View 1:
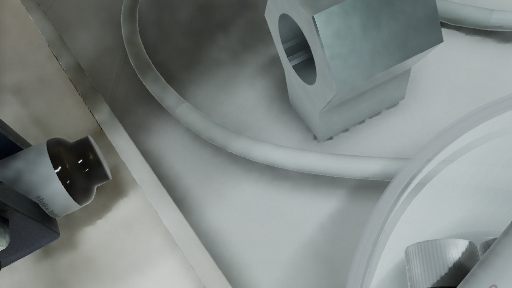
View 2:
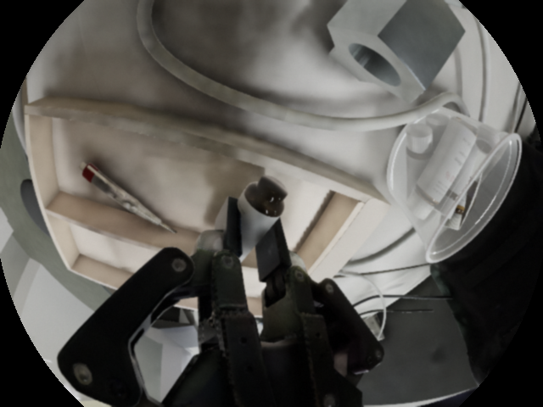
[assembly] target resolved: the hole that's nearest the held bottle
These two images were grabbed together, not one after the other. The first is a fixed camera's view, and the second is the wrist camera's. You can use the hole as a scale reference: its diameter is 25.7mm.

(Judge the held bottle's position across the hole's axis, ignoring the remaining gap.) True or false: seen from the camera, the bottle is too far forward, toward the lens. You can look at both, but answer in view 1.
False
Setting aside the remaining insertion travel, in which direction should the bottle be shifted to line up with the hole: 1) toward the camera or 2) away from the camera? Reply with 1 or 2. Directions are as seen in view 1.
1
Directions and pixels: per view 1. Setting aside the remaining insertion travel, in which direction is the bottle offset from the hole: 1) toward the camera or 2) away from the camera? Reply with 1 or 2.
2
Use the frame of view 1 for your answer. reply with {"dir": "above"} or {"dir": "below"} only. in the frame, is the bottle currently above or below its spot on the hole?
{"dir": "below"}
